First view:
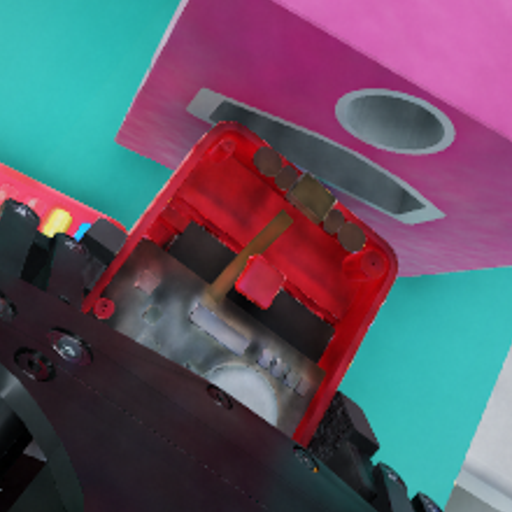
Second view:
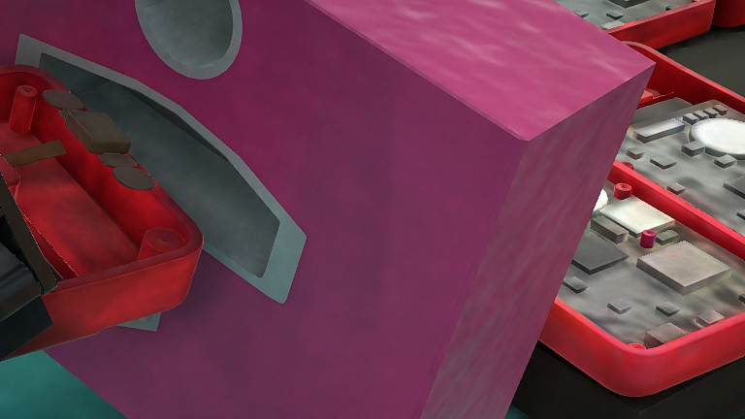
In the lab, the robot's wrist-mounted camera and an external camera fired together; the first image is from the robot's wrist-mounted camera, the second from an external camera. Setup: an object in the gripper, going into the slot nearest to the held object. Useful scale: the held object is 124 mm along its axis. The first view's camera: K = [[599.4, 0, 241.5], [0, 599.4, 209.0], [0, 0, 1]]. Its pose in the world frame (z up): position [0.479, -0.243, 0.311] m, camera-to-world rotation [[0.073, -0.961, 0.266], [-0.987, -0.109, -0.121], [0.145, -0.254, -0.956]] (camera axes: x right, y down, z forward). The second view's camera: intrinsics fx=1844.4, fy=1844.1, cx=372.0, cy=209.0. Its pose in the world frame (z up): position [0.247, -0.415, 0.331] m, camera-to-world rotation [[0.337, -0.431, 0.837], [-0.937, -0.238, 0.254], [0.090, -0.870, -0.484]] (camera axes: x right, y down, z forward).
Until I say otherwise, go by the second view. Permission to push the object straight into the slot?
Not yet. Swing the object's back end 11° toward the bottom of the picture and 7° toward the viewer, pivoting on its leading end. Then slide it straight in.
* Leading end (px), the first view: [311, 189]
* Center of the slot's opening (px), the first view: [323, 160]
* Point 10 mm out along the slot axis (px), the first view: [311, 193]
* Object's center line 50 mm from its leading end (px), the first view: [208, 352]
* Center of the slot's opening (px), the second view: [153, 150]
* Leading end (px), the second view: [120, 167]
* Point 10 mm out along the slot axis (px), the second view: [117, 168]
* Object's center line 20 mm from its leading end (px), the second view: [30, 186]
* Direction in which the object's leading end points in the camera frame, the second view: [0.73, -0.19, 0.65]
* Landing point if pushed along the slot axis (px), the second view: [152, 152]
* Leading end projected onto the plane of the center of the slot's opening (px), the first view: [322, 160]
